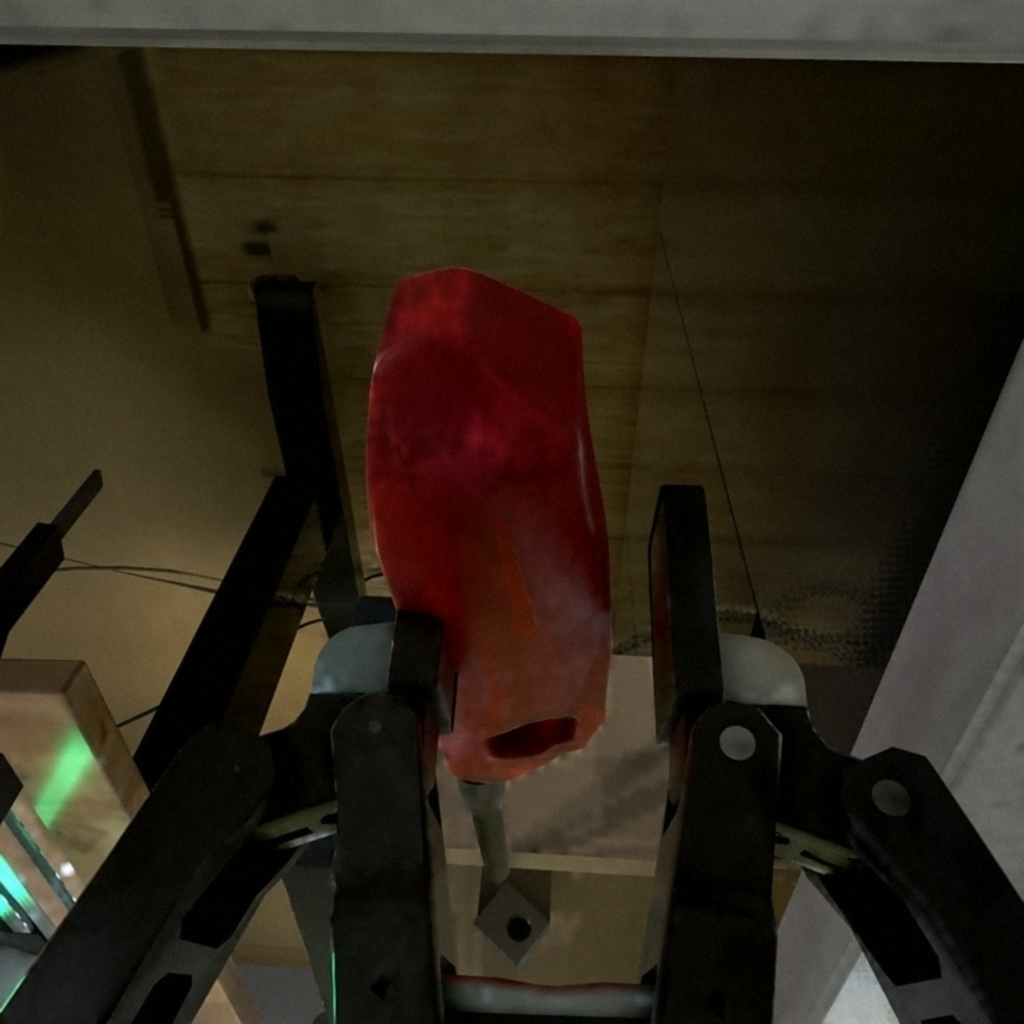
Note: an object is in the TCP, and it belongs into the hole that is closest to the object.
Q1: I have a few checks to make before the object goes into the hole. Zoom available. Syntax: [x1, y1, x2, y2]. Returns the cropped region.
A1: [440, 850, 570, 980]
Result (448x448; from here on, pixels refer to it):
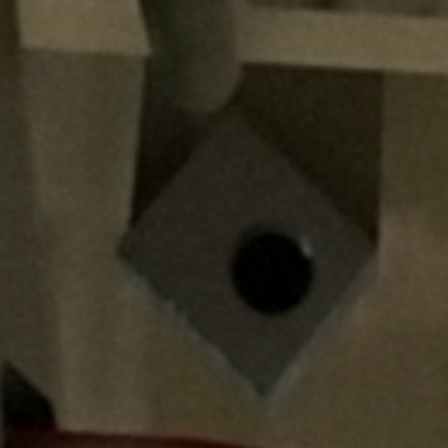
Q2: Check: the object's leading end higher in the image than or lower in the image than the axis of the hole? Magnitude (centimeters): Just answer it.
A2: Lower, 0.07 cm
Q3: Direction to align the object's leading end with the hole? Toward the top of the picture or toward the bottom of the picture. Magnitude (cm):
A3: Up, 0.07 cm
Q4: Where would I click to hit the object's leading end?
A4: (198, 66)
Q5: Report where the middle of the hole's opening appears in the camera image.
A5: (270, 266)
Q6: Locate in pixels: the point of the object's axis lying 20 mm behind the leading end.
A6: (192, 27)
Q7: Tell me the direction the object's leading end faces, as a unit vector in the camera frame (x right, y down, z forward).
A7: [0.02, 0.58, 0.82]
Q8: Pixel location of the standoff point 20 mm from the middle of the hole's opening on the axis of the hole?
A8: (268, 246)
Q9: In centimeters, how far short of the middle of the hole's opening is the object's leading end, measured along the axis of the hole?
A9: Unclear from nearly end-on: probably 11.20 to 16.40 cm. A side view would settle it.
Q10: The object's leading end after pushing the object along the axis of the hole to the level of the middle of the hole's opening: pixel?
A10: (239, 271)
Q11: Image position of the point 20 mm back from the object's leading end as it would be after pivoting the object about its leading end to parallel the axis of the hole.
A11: (190, 28)
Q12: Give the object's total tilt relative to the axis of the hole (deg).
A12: 1°
